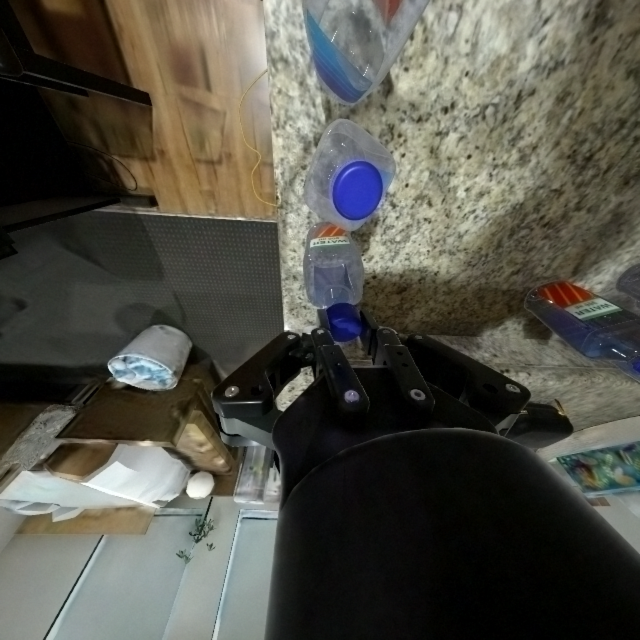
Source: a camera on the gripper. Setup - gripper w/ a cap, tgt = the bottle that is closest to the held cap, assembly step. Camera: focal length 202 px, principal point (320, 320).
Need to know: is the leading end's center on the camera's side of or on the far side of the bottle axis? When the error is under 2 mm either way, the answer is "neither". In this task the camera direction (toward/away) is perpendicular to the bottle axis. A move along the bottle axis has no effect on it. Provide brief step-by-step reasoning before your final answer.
Leading end at (341, 316), bottle at (337, 308)
Gap along the axis ≈ 11.8 mm
Pushed straight on, it lands at (340, 308)
Its miss has a component of 0.0 px towards the camera
Scale that way ≈ 0.88 px/mm
Offset = 0.0 / 0.88 = 0.0 mm
Answer: neither
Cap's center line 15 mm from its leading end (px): (343, 328)
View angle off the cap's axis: 44°
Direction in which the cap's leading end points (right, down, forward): [-0.04, -0.69, 0.72]
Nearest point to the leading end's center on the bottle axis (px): (338, 316)
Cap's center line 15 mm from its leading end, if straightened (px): (342, 328)
